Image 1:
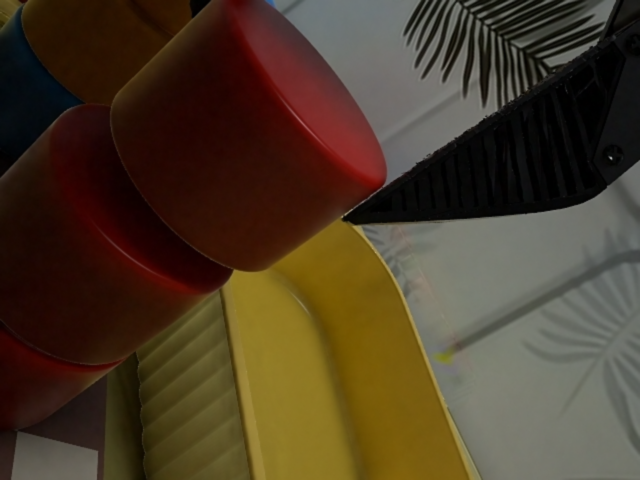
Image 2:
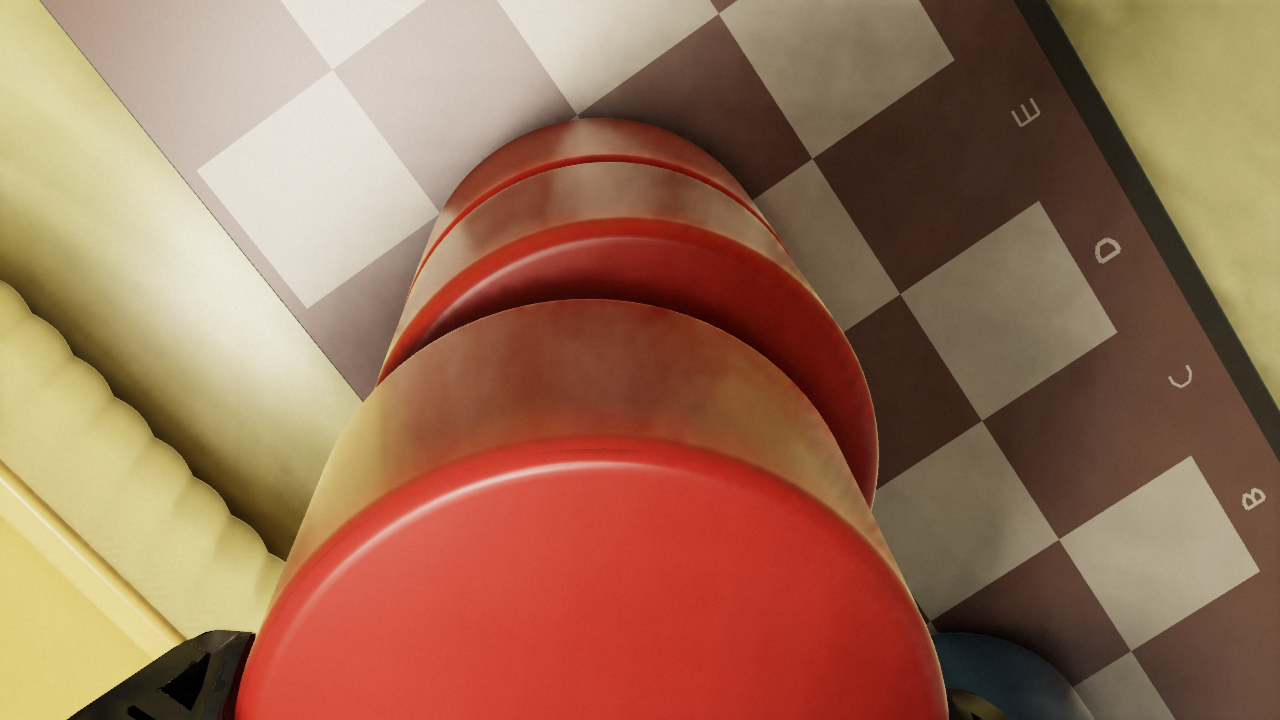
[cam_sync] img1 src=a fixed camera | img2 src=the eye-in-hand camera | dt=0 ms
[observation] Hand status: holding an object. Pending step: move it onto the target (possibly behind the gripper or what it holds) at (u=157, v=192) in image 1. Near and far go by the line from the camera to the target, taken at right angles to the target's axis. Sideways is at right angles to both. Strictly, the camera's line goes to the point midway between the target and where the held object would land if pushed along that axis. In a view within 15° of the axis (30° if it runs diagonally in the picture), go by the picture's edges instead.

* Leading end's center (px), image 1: [199, 180]
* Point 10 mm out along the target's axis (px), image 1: [185, 167]
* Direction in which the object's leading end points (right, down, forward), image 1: [-0.76, 0.55, 0.36]
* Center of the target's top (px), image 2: [624, 477]
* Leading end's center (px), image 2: [587, 554]
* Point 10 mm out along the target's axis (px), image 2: [629, 516]
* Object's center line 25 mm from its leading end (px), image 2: [592, 693]
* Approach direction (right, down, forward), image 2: [-0.06, -0.30, 0.95]
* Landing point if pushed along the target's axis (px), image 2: [585, 520]
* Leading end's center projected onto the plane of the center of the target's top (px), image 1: [176, 199]
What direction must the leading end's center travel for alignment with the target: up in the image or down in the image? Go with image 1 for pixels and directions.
Up
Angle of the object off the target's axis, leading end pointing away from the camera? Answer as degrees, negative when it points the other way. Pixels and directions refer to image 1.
-1
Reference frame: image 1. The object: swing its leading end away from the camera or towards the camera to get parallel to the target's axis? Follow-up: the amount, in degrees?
Away, 1°
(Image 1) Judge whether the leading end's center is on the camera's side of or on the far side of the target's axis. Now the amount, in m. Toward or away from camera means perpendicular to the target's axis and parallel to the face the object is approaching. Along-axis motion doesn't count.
Far side, 0.0045 m
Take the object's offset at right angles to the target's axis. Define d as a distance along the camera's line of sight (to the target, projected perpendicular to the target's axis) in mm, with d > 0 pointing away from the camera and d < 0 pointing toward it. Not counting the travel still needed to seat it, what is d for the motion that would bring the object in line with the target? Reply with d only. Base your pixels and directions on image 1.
-4.5
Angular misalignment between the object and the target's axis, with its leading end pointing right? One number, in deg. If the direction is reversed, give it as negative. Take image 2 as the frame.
1
